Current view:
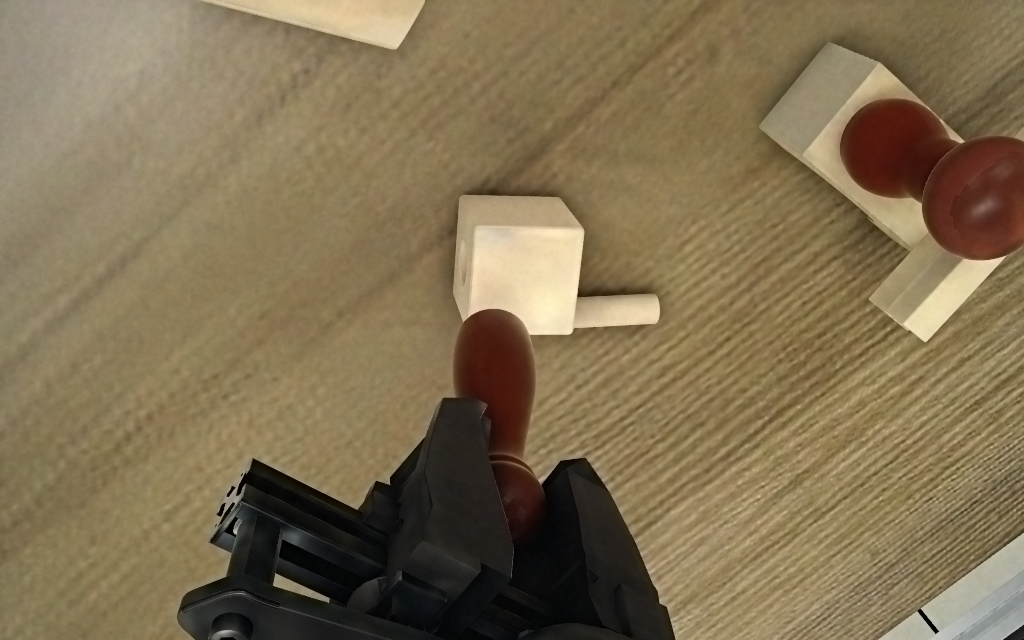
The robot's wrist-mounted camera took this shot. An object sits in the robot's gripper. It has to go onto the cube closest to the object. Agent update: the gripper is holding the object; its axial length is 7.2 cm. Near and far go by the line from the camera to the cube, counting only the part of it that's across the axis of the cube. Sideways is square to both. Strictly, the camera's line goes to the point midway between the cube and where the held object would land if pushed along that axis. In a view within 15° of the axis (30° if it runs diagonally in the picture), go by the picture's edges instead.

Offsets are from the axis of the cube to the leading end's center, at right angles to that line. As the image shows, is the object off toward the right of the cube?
No
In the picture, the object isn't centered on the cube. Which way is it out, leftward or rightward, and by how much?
Leftward, 13.1 mm
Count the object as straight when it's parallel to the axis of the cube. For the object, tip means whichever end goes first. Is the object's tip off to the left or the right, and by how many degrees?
The right, 10°
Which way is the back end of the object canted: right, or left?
It's canted left.
